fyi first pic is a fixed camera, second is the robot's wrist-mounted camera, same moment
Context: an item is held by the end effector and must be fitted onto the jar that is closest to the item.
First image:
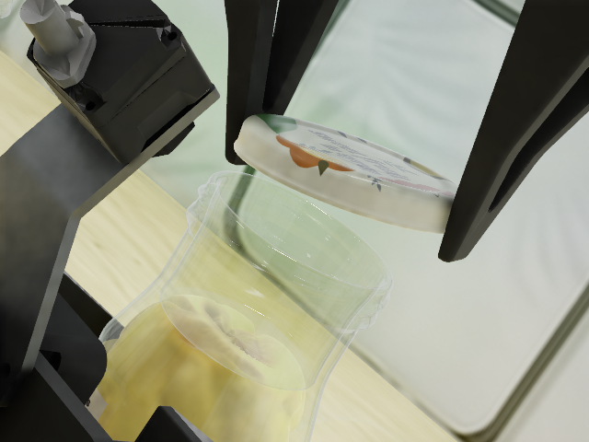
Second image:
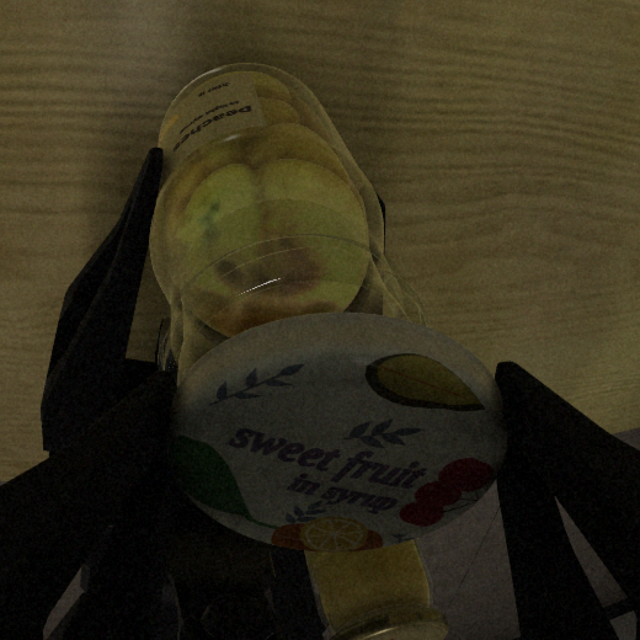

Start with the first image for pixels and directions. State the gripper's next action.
Tilt the item's rear end 11 degrees right and 4 degrees toward the camera, pivoting on its leading end. Shift the item 0.4 cm left and 0.1 cm away from the camera. Then push it straight on.
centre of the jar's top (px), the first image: [304, 228]
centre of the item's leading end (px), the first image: [345, 187]
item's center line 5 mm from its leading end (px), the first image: [352, 168]
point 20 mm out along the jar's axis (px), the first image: [344, 162]
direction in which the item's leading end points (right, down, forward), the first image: [-0.33, 0.92, 0.21]
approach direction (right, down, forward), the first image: [-0.50, 0.82, 0.29]
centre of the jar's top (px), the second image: [302, 383]
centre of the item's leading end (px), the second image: [337, 436]
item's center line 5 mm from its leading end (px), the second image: [337, 458]
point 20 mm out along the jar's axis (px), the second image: [322, 462]
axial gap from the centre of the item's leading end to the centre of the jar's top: 1.5 cm
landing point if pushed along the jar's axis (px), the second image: [320, 379]
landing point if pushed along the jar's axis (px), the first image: [315, 236]
